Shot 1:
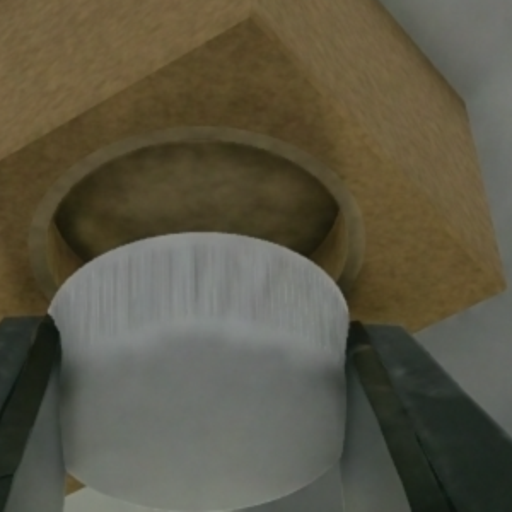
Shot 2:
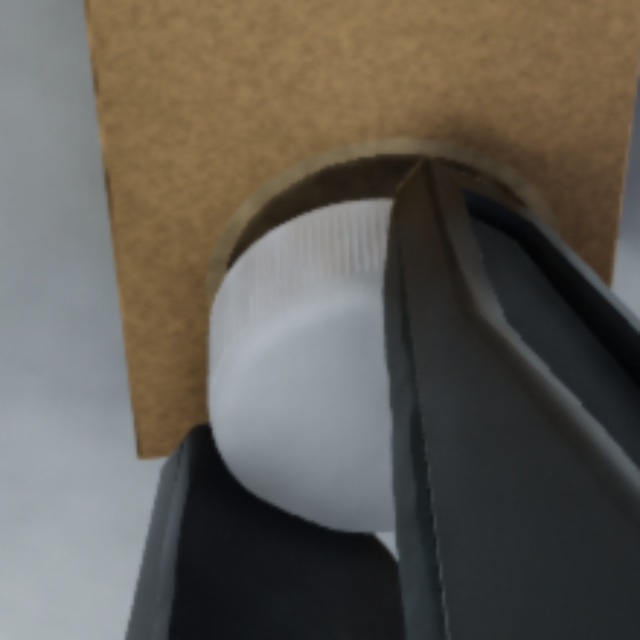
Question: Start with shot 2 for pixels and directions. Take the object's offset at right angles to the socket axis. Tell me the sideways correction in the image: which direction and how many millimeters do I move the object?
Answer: Right, 1.7 mm

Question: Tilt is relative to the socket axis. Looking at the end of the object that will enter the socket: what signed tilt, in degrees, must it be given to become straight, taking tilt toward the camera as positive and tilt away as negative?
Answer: 2°

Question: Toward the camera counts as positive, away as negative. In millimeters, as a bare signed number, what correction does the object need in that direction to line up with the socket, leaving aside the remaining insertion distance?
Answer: -1.8

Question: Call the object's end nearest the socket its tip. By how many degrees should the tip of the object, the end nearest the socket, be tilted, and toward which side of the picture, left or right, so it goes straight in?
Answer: 3° to the left
